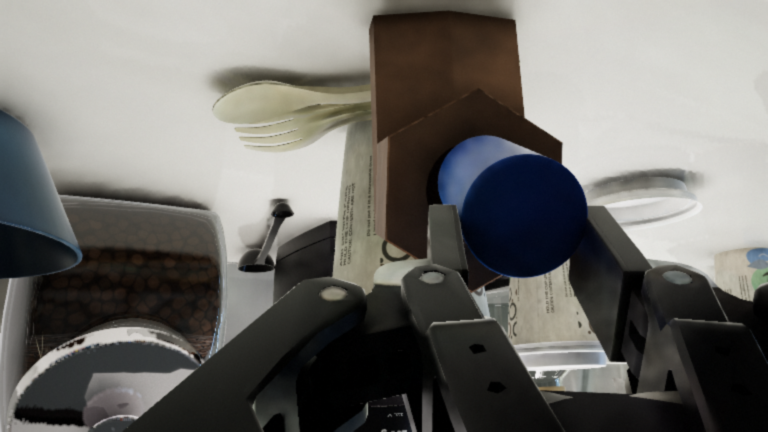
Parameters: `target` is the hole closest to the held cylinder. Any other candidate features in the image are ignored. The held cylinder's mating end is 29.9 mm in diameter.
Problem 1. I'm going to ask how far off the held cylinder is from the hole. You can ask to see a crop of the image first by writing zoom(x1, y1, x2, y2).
zoom(350, 0, 620, 270)
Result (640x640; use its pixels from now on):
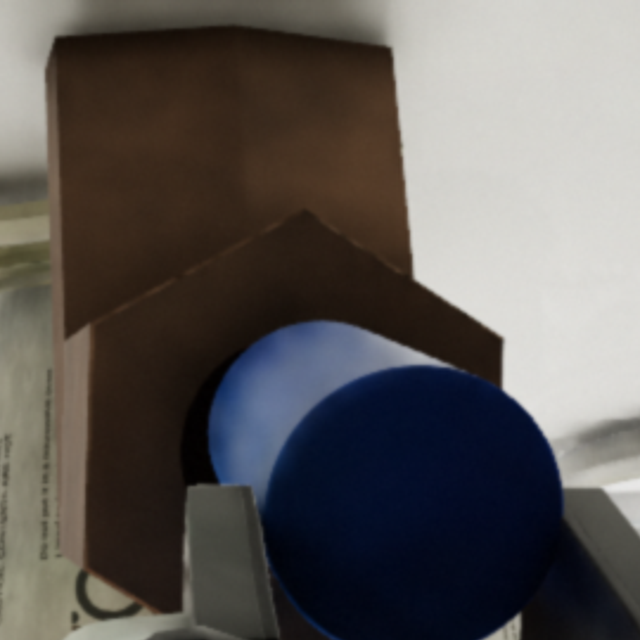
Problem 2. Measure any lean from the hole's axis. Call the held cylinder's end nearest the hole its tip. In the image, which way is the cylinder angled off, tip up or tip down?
Tip up
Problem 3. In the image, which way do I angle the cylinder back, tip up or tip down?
Tip down
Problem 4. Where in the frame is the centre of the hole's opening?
(297, 452)
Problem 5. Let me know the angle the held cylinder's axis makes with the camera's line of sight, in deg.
12°
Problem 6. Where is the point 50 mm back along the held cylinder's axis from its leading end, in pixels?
(392, 498)
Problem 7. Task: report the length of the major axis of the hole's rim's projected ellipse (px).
235 px
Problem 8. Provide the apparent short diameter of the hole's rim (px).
229 px
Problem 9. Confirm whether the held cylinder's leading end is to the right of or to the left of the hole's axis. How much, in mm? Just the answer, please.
right, 2 mm
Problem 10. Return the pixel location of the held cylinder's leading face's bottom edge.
(314, 538)
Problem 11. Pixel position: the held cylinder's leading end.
(317, 431)
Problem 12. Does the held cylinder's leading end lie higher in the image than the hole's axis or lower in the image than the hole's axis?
higher
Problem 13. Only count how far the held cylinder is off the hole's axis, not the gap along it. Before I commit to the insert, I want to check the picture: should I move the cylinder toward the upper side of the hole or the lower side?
Move it toward the lower side in the picture.
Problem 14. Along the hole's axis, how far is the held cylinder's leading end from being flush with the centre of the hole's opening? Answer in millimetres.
Can't tell exactly when looking along the axis: about 1 to 25 mm. A side view would help.
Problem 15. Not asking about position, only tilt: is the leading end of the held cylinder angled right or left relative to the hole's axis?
right
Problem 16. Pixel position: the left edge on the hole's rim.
(180, 452)
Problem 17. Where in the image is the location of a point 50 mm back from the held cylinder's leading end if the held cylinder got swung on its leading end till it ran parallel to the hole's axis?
(438, 425)
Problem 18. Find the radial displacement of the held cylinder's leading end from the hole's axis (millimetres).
3 mm
